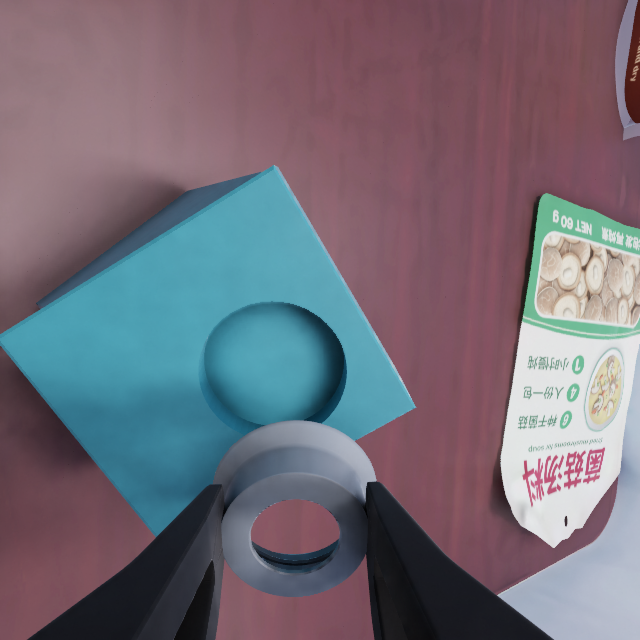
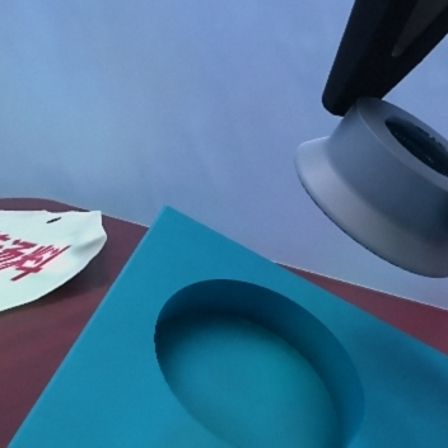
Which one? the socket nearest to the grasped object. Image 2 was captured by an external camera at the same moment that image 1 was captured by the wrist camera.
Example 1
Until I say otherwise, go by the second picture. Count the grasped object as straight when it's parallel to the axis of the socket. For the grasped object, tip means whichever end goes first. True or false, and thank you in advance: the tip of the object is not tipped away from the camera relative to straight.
True
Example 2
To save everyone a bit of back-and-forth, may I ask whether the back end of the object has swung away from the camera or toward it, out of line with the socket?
Away
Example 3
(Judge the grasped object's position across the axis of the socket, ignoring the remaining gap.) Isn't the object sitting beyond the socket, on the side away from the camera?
Yes
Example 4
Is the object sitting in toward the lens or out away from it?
out
